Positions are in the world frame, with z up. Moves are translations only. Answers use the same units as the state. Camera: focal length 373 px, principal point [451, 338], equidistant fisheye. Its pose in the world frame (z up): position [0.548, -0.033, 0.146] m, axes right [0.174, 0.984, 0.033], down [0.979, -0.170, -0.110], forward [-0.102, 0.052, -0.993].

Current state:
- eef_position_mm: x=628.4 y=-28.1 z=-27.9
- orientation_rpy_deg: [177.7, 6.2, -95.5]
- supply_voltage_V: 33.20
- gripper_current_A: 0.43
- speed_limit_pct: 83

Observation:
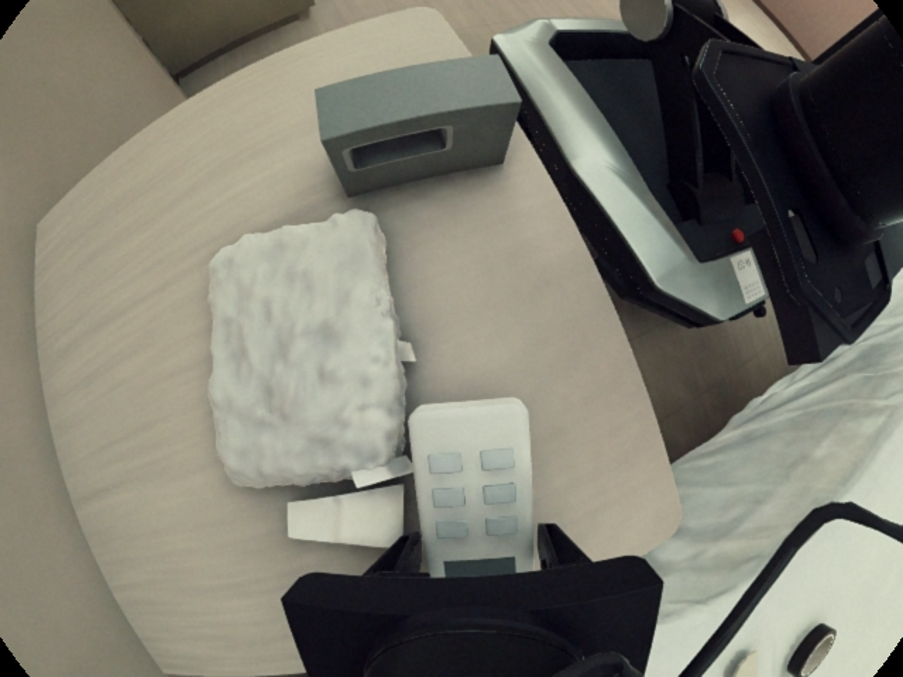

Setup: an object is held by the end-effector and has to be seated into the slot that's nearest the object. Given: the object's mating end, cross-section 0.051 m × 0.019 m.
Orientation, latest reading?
[177.7, 6.2, -95.5]
